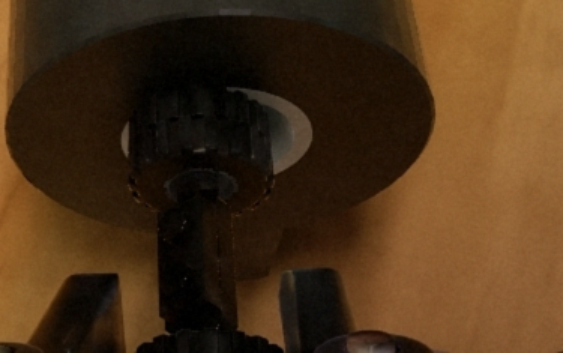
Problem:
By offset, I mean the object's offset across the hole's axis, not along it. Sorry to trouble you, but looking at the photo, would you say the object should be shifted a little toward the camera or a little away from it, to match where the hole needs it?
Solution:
away

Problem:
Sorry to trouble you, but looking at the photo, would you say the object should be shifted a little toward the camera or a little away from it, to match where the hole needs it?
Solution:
away

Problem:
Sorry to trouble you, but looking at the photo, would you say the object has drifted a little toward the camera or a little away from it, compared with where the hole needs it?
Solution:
toward

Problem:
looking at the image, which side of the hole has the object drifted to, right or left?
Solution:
left

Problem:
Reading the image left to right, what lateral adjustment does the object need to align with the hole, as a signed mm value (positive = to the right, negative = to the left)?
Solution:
+2 mm

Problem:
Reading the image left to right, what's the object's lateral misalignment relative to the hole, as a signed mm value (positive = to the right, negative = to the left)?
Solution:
-2 mm
